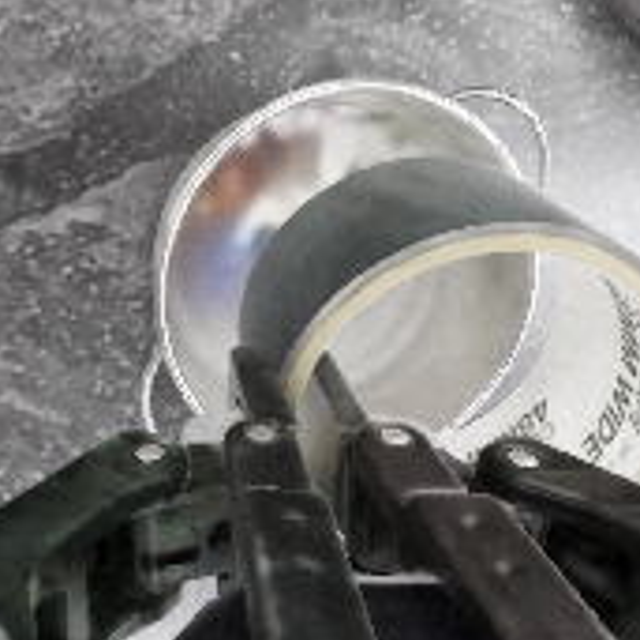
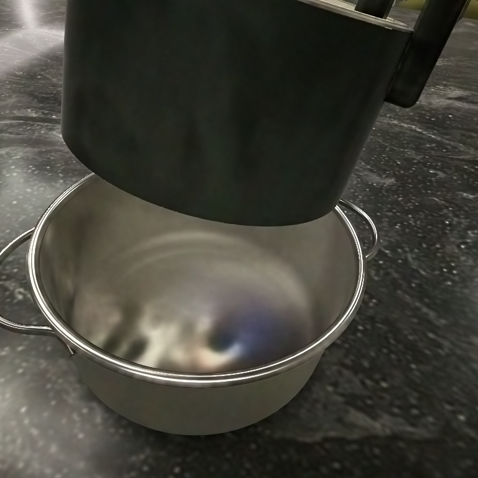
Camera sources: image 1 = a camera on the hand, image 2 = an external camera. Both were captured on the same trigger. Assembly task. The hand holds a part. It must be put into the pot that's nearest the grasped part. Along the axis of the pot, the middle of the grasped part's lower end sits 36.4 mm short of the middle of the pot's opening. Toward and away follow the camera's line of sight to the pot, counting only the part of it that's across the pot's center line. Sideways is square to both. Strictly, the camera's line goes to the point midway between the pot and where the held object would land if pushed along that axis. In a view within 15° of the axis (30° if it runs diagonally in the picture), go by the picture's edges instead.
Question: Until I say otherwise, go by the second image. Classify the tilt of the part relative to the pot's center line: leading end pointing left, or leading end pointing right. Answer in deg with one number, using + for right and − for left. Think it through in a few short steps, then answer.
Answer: Leading end at [210, 147]
30 mm back along its center line: [234, 49]
If it were straight, that would be at [214, 49]
The difference has a component of 20.4 px right
At about 3.64 px/mm, that's 20.4 / 3.64 = 5.6 mm
Its back end leans asin(5.6 / 30) = 11° that way, so its leading end points left
Answer: -11
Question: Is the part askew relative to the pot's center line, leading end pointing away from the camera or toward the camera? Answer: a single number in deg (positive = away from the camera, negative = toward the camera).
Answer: -7
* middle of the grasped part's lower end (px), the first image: [406, 323]
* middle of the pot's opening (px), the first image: [355, 291]
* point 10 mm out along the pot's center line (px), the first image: [368, 299]
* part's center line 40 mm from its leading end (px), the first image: [462, 406]
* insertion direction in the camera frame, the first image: [-0.15, -0.26, 0.95]
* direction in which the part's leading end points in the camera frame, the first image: [-0.02, -0.44, 0.90]
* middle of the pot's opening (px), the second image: [204, 232]
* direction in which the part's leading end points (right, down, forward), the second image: [-0.27, 0.80, 0.54]
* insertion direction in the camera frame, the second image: [-0.09, 0.74, 0.67]
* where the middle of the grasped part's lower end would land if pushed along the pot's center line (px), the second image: [205, 233]
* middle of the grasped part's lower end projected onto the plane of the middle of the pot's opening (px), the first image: [352, 291]
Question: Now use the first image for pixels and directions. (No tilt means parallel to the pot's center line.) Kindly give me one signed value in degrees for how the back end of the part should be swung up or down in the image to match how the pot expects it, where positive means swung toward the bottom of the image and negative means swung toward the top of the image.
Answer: -13°
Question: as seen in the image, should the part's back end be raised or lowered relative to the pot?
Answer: it should be raised.
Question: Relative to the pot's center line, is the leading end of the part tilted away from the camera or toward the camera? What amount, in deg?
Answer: away, 1°
